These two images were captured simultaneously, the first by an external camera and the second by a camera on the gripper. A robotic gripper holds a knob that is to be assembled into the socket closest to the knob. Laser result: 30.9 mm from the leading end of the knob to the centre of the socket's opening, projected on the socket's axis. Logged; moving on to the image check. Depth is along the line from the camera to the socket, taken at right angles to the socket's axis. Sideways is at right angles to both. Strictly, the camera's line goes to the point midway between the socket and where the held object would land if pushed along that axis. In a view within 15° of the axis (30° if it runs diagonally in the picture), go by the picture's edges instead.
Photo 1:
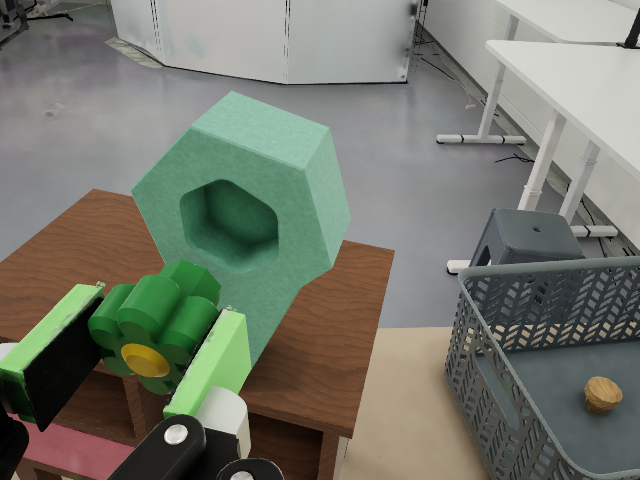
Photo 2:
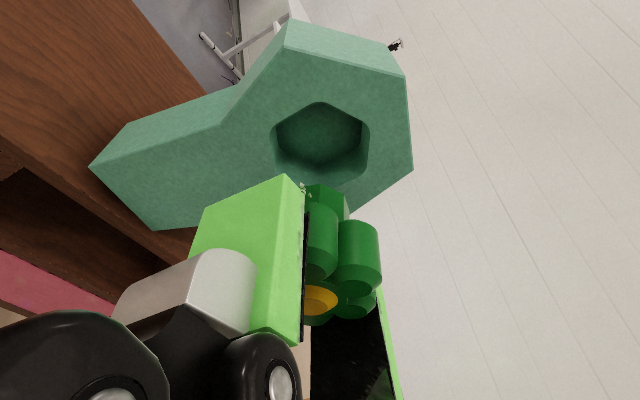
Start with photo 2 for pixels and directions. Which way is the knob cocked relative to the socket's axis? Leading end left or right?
Right
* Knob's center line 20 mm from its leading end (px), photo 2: (312, 259)
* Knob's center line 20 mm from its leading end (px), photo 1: (164, 329)
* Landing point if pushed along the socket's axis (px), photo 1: (228, 233)
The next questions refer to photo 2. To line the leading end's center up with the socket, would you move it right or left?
Right
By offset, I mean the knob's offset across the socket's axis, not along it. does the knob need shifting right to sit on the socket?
yes
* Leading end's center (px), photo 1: (192, 283)
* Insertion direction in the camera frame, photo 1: [0.25, -0.55, 0.80]
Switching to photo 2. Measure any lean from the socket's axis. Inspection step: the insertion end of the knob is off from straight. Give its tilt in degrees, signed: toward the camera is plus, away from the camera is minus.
3°
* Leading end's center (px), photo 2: (316, 206)
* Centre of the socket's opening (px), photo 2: (320, 152)
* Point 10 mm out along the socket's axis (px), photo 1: (218, 244)
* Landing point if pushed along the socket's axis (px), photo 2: (315, 153)
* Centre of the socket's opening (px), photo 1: (229, 229)
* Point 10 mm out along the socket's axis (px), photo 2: (320, 167)
